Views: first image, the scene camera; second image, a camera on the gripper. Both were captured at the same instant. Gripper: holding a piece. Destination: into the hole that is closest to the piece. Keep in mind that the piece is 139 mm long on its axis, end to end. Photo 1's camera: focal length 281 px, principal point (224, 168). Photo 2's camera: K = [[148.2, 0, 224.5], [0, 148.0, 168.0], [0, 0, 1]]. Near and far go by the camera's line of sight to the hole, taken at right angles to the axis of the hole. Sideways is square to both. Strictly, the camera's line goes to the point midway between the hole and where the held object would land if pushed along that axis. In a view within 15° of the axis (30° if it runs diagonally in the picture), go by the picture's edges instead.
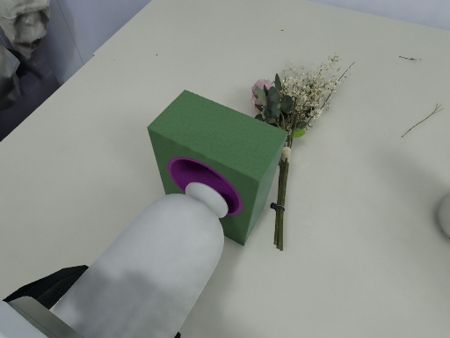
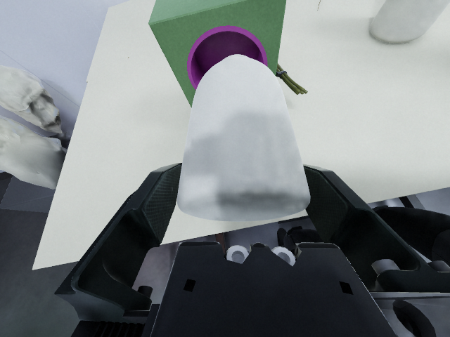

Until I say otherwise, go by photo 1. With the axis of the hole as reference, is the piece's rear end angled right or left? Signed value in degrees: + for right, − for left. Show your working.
Leading end at (206, 199)
50 mm back along its center line: (175, 241)
If it were straight, that would be at (176, 244)
The difference has a component of 2.1 px left
At about 1.18 px/mm, that's 2.1 / 1.18 = 1.8 mm
Its rear end leans asin(1.8 / 50) = 2° that way, so its leading end points right
Answer: -2
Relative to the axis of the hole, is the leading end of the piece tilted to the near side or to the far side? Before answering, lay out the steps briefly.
If it were straight, the piece would be seen about 66° from end-on
It's seen about 61° from end-on
Its rear end leans 66 - 61 = 5° to the near side, so its leading end points to the far side
Answer: Far side
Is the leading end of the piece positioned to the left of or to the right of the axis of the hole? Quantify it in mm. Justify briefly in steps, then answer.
Leading end at (206, 199), hole at (203, 188)
Gap along the axis ≈ 9.2 mm
Pushed straight in, it lands at (211, 192)
Its miss has a component of 9.0 px right
Scale that way ≈ 1.03 px/mm
Offset = 9.0 / 1.03 = 8.7 mm
Answer: Right, 8.7 mm
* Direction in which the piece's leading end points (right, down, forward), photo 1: [0.49, -0.64, 0.59]
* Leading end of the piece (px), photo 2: (235, 78)
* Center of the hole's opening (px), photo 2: (227, 74)
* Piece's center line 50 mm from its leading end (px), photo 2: (237, 112)
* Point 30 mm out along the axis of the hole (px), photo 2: (227, 94)
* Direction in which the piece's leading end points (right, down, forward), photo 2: [0.01, -0.88, 0.47]
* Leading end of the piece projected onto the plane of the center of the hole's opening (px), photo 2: (235, 73)
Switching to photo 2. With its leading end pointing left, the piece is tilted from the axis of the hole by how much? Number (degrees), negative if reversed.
-1
